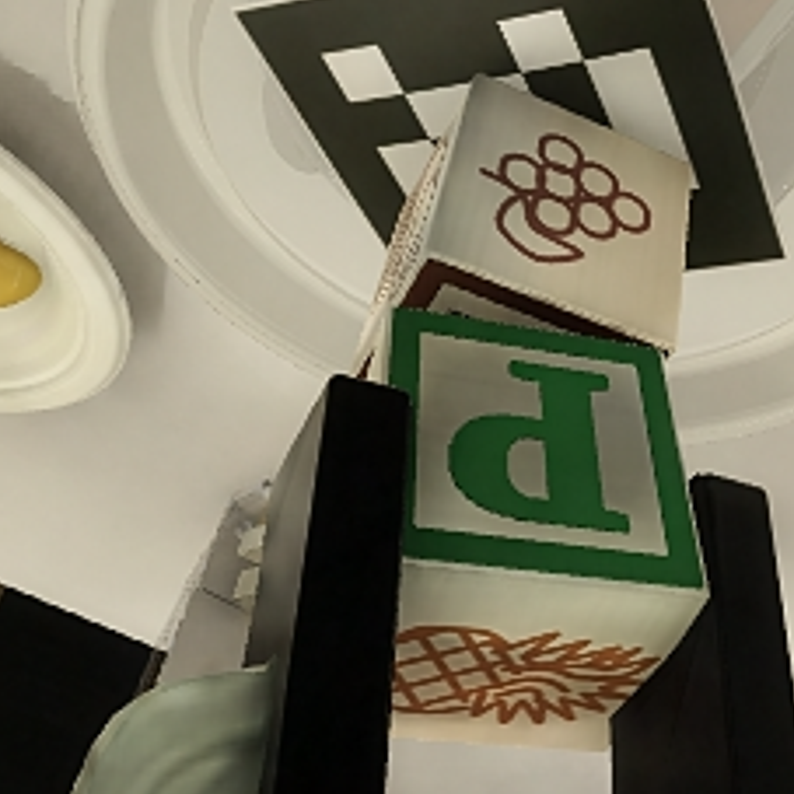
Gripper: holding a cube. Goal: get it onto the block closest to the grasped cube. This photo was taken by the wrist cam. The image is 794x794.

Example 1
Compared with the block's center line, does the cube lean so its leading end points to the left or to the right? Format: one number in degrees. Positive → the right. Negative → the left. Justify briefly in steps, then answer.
Leading end at (493, 415)
20 mm back along its center line: (498, 575)
If it were straight, that would be at (457, 588)
The difference has a component of 37.5 px to the right
At about 10.28 px/mm, that's 37.5 / 10.28 = 3.6 mm
Its rear end leans asin(3.6 / 20) = 10° that way, so its leading end points to the left
Answer: -10
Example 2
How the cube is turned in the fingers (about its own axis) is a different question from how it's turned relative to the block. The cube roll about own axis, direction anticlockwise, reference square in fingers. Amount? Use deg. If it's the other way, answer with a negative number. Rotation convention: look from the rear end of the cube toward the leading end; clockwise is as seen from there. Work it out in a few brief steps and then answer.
Across its leading end, its midline runs from (360, 396) to (619, 433)
Square in the fingers, that would run from (365, 382) to (612, 445)
So it's rolled about 9° anticlockwise
Answer: 9
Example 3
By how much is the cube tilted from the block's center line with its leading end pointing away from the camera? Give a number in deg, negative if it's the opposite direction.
10
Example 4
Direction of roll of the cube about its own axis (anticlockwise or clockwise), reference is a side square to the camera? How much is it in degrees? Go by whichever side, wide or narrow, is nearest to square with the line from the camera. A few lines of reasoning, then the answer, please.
Across its leading end, its midline runs from (360, 396) to (619, 433)
Square to the camera, that would run from (358, 421) to (626, 409)
So it's rolled about 16° clockwise
Answer: clockwise, 16°
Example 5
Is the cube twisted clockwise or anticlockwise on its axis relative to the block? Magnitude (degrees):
anticlockwise, 8°
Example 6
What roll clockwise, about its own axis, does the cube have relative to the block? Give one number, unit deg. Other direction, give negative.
-8
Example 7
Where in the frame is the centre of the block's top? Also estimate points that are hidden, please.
(501, 371)
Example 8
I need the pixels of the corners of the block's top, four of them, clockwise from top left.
(422, 251), (681, 353), (565, 468), (342, 388)
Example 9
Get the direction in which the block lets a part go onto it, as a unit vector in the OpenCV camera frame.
[0.14, -0.72, 0.68]
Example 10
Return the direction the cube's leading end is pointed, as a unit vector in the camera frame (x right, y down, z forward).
[-0.07, -0.63, 0.77]
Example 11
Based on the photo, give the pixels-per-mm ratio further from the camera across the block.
5.0
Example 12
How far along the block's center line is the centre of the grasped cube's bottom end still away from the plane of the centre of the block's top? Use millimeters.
5.6 mm
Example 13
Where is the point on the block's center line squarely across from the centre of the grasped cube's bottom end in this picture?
(493, 413)
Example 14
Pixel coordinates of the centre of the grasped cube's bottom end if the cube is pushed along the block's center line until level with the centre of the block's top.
(502, 373)
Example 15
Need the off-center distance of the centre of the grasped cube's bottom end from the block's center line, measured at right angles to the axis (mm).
0.3 mm
